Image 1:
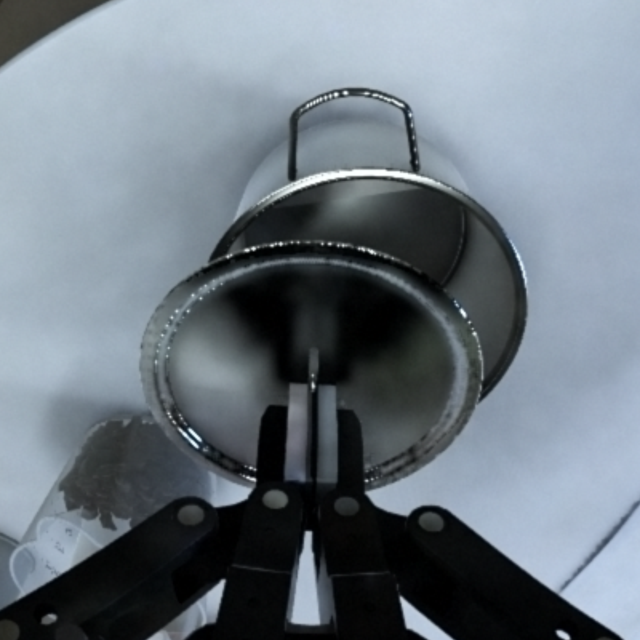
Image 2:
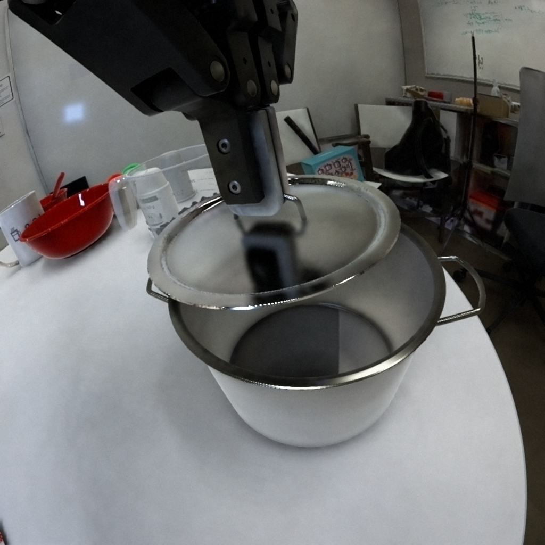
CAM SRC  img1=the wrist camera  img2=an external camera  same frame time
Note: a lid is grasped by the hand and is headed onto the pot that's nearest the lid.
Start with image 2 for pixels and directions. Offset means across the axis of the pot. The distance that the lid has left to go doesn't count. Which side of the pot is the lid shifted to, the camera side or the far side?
The far side, 20.3 mm.

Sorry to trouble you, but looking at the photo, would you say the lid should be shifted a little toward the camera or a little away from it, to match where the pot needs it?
toward

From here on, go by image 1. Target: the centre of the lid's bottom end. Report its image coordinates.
[310, 385]

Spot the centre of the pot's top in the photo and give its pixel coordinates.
[364, 328]

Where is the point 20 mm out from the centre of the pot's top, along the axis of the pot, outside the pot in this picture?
[367, 369]

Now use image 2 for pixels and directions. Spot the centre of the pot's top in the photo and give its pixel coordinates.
[304, 258]

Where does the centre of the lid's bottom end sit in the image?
[269, 223]

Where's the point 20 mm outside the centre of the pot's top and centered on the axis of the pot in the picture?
[299, 204]

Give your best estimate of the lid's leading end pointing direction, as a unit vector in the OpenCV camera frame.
[0.19, 0.78, 0.59]

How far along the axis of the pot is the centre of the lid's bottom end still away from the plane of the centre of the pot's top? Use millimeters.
4.7 mm

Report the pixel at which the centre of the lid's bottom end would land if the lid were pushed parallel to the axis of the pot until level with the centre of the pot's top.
[270, 233]

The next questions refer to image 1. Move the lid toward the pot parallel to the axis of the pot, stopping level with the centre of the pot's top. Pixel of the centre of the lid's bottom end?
[310, 375]
